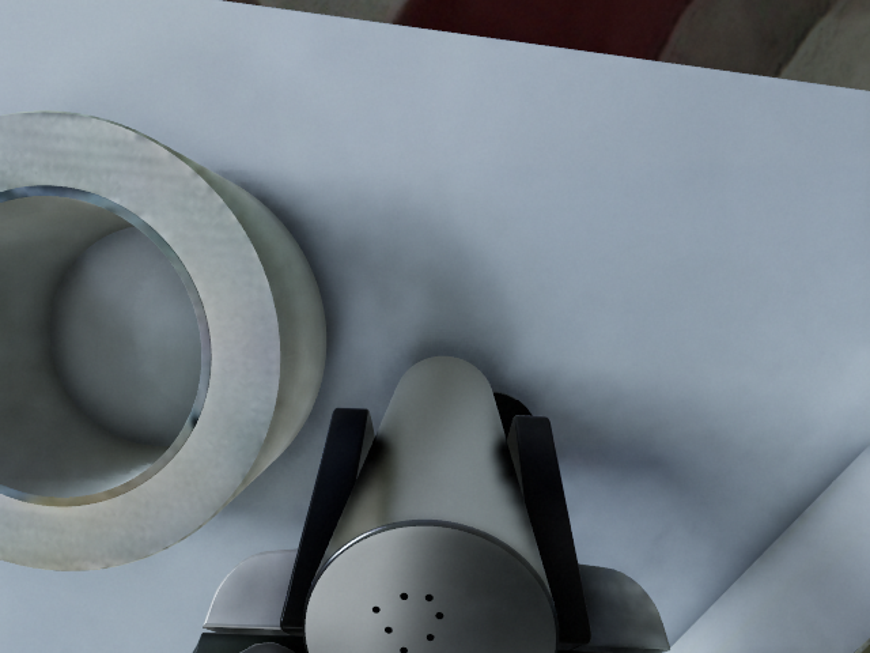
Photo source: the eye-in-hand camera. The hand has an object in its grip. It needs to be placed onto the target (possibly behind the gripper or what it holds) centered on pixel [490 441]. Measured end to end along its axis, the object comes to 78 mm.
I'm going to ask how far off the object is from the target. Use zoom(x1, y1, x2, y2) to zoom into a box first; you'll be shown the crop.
zoom(200, 193, 660, 653)
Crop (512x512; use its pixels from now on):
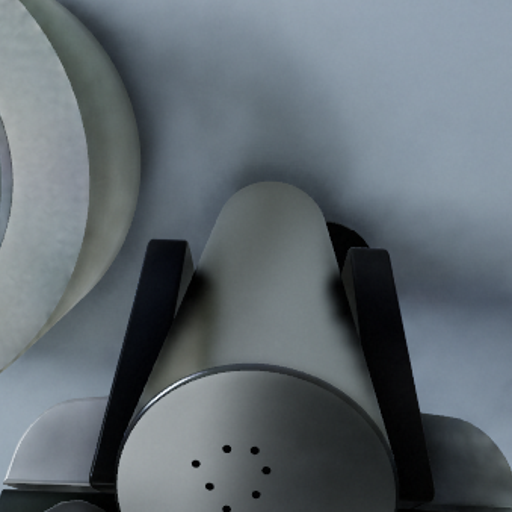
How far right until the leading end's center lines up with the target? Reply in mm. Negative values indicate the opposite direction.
+13.1
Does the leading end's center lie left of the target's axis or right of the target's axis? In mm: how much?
Left, 13.1 mm
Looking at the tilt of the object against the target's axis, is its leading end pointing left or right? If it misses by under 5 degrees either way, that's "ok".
ok
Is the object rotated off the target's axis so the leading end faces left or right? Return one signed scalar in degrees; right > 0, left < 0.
+1
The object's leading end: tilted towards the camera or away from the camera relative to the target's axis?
Towards
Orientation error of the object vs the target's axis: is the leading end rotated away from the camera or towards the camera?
Towards
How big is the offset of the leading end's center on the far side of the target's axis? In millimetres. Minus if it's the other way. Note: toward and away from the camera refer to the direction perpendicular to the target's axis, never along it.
-15.8
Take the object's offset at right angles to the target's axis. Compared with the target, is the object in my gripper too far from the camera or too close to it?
It's too close to the camera.
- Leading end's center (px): (270, 235)
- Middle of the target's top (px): (322, 276)
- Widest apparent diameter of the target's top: 111 px
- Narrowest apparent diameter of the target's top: 108 px
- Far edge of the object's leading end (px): (278, 287)
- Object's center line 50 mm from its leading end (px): (264, 343)
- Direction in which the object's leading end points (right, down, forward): [0.04, -0.17, 0.98]
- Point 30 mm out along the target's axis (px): (335, 323)
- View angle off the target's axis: 21 degrees
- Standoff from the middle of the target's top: 6.4 mm
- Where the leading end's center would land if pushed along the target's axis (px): (271, 230)
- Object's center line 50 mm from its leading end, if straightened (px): (266, 314)
